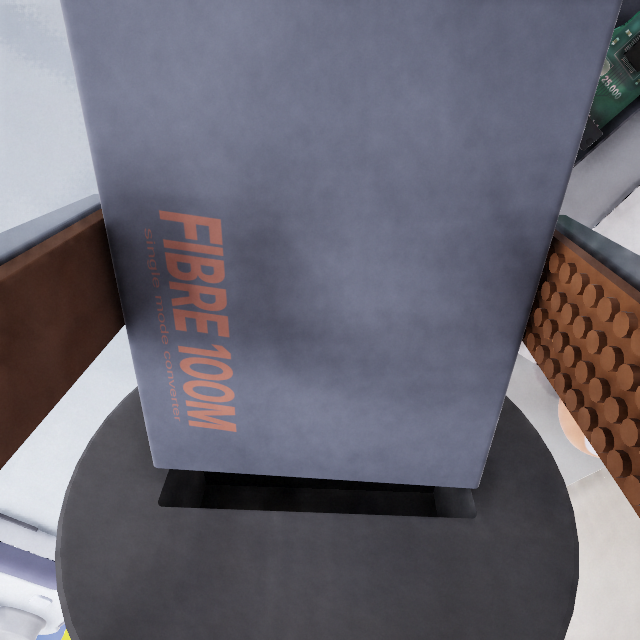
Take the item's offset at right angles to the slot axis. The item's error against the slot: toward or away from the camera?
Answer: Toward

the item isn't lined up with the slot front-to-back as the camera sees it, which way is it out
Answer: forward, toward the camera

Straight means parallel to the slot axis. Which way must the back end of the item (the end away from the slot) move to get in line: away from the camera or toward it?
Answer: Toward it

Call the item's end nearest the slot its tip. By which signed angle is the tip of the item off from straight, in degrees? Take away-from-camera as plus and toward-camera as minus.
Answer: -5°
